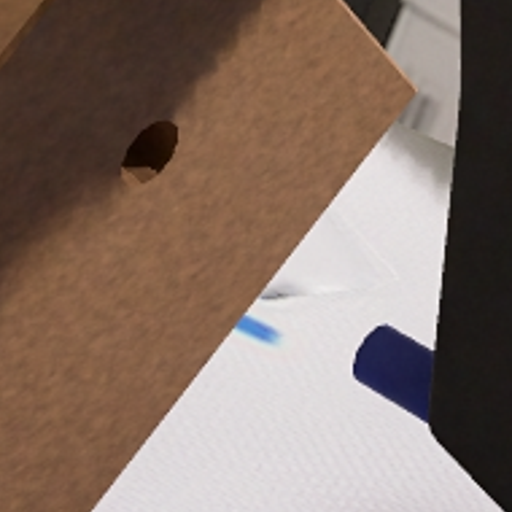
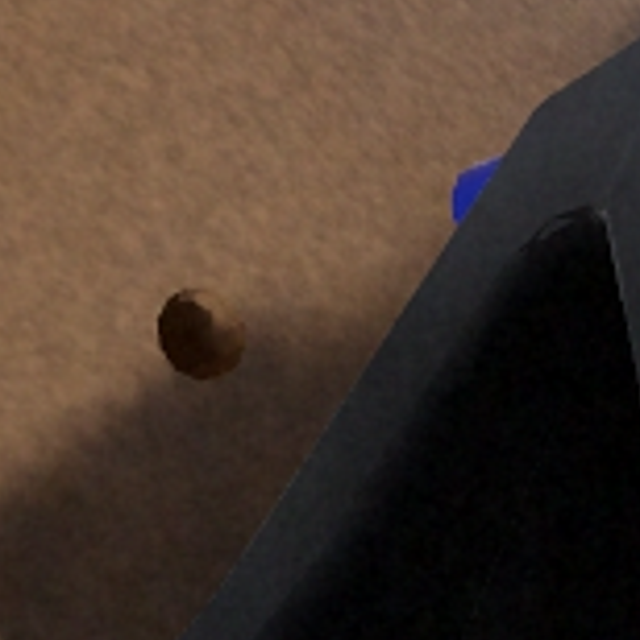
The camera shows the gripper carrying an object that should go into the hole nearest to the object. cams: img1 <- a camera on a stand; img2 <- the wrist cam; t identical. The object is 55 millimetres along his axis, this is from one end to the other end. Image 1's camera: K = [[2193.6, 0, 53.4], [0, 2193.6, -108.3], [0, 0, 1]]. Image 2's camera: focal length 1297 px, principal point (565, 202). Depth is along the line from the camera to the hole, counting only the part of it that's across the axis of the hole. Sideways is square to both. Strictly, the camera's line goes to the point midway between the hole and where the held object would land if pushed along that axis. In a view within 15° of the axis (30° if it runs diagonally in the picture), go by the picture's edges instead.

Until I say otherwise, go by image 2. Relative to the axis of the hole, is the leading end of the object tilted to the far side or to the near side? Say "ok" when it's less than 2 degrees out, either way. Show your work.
If it were straight, the object would be seen about 46° from end-on
It's seen about 40° from end-on
Its back end leans 46 - 40 = 6° to the near side, so its leading end points to the far side
So: far side
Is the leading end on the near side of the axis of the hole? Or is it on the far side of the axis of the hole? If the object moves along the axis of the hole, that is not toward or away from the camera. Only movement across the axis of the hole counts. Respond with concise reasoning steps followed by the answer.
Image 2: leading end at (487, 208), hole at (202, 333)
Image 1: leading end at (373, 353), hole at (150, 153)
Let g be the gap along the axis, d the offset away from image 2's camera, and s the offset downward in image 2
s ≈ 0.4 mm
In image 2 it looks 19.7 mm out along the axis: 0.54 g + 0.84 d = 19.7
In image 1 it looks 27.8 mm out along the axis: 0.85 g - 0.08 d - 0.53 s = 27.8
Solving: g = 33.2 mm, d = 2.1 mm
So: far side
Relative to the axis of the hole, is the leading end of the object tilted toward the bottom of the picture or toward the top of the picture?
up
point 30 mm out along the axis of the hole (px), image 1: (362, 318)
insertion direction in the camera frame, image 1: [-0.64, -0.45, 0.62]
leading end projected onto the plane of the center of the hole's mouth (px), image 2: (223, 328)
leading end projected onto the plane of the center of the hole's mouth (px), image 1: (135, 165)
